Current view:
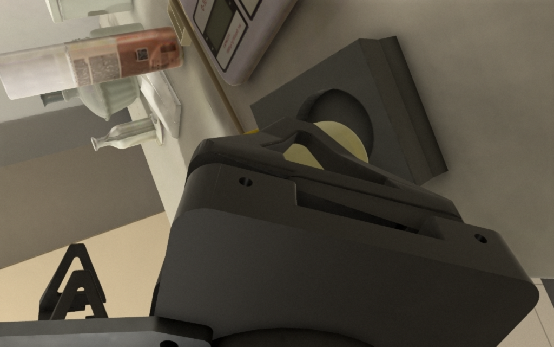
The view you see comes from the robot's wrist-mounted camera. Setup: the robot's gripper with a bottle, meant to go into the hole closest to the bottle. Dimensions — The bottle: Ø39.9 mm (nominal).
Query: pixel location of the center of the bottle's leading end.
(333, 162)
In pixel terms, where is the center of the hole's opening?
(331, 135)
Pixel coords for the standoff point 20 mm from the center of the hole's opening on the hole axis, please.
(307, 142)
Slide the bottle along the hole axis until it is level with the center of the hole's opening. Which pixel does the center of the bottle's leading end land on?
(339, 160)
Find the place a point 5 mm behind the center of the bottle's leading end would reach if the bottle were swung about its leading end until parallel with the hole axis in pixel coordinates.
(327, 164)
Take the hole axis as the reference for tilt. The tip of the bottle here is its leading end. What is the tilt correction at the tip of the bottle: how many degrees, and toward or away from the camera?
4° away from the camera
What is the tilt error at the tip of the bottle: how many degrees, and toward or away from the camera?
4° toward the camera
